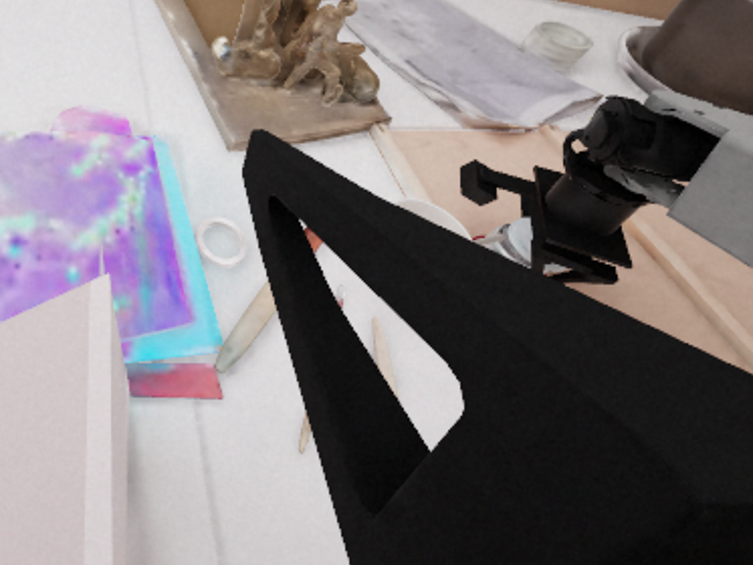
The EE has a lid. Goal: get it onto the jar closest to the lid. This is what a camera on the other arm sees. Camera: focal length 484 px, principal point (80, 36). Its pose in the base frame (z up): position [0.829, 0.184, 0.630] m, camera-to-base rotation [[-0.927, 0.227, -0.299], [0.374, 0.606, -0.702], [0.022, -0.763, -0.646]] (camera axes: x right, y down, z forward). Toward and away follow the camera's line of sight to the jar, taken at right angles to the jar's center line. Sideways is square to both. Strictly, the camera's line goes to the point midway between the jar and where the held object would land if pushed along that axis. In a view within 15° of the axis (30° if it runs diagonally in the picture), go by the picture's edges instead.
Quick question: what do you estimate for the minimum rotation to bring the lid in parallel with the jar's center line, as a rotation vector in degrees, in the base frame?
[1, -1, 0]
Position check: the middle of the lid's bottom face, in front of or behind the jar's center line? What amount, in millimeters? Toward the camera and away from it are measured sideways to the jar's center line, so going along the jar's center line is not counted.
Can't tell exactly from this view: probably between 5.0 mm in front and 10.0 mm behind. I'd look again from closer, or from another side.
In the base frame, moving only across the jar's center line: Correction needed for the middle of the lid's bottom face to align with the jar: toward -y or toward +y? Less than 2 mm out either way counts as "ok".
-y
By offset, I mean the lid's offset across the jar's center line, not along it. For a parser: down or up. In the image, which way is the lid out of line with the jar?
down
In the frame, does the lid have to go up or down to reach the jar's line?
It has to go up in the frame.
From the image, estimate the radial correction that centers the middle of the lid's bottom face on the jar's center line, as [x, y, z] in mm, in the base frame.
[4.8, -6.6, 0.0]
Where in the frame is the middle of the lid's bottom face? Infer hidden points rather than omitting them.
(538, 245)
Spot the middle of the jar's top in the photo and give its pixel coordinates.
(527, 243)
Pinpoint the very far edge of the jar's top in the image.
(539, 234)
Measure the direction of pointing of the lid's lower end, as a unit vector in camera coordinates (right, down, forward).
[-0.01, 0.75, 0.66]
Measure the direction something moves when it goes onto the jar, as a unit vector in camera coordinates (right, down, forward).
[-0.02, 0.76, 0.65]
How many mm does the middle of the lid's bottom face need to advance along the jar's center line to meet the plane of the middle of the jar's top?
Can't tell exactly at this size: about 0 to 31 mm. A closer look would help.
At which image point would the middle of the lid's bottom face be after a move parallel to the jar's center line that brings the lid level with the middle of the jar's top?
(535, 247)
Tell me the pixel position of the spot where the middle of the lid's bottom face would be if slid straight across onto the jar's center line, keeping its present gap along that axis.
(529, 241)
